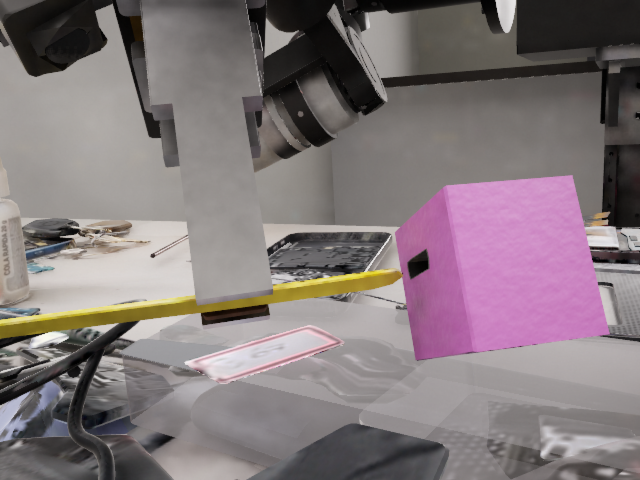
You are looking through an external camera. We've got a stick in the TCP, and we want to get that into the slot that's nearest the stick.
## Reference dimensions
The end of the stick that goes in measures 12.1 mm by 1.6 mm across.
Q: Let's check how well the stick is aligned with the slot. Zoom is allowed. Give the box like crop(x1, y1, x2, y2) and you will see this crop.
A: crop(260, 160, 460, 360)
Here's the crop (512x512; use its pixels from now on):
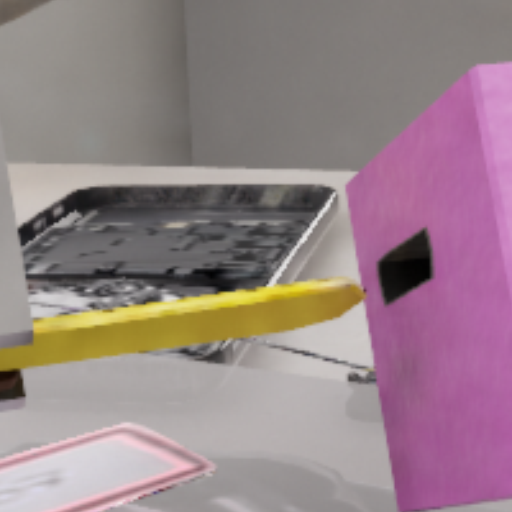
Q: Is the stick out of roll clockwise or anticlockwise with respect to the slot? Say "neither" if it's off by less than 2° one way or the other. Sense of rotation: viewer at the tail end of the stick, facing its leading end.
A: Anticlockwise
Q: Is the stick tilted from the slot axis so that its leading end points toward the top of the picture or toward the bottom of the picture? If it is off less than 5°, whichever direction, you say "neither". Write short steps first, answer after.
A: Leading end at (363, 296)
20 mm back along its center line: (153, 323)
If it were straight, that would be at (153, 319)
The difference has a component of 3.5 px toward the bottom of the picture
At about 11.03 px/mm, that's 3.5 / 11.03 = 0.3 mm
Its tail end leans asin(0.3 / 20) = 1° that way, so its leading end points toward the top of the picture
So: neither
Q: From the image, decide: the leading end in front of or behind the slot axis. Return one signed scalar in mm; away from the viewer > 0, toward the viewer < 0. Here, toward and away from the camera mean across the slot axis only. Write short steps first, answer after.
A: Leading end at (363, 296), slot at (404, 267)
Gap along the axis ≈ 4.4 mm
Pushed straight in, it lands at (409, 292)
Its miss has a component of 2.0 px toward the viewer
Scale that way ≈ 3.54 px/mm
Offset = 2.0 / 3.54 = 0.6 mm
So: -0.6
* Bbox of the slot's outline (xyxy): [379, 231, 431, 303]
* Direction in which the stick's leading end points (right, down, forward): [0.98, -0.11, 0.17]
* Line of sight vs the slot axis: 71°
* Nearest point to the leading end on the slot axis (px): (359, 272)
